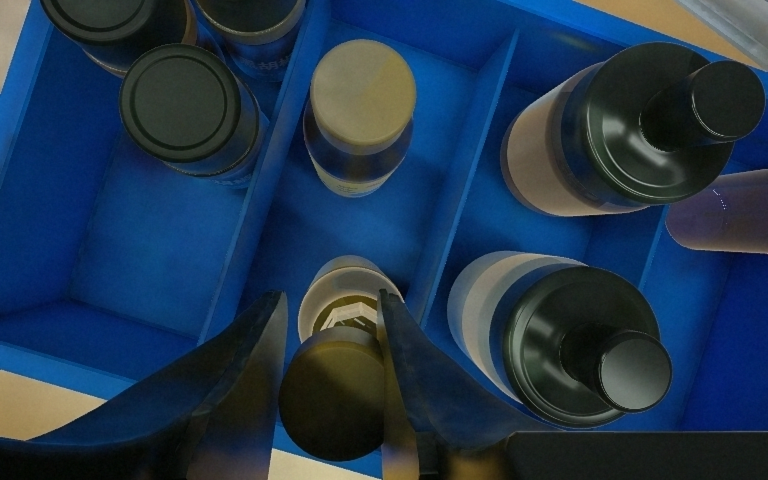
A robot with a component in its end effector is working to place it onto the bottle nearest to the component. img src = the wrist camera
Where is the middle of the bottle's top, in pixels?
(356, 350)

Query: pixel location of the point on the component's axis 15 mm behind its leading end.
(340, 397)

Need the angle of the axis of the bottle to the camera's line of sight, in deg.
12°

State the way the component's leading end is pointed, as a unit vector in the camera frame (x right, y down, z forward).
[-0.05, -0.03, 1.00]

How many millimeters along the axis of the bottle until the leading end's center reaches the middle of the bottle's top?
Can't tell exactly from nearly end-on: roughly 0 to 9 mm. A side view would settle it.

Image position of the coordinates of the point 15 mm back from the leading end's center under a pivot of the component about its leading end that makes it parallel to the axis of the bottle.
(341, 396)

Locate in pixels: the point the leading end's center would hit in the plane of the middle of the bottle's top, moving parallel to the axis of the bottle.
(341, 375)

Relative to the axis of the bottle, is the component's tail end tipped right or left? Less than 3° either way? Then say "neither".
neither

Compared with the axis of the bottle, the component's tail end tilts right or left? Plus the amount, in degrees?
left, 1°

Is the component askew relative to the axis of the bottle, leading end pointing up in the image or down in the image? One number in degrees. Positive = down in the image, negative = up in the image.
-1

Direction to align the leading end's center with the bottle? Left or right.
right

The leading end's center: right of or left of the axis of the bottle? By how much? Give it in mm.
left, 3.9 mm

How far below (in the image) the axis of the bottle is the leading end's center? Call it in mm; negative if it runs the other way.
6.5

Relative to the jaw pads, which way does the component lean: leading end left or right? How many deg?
left, 2°
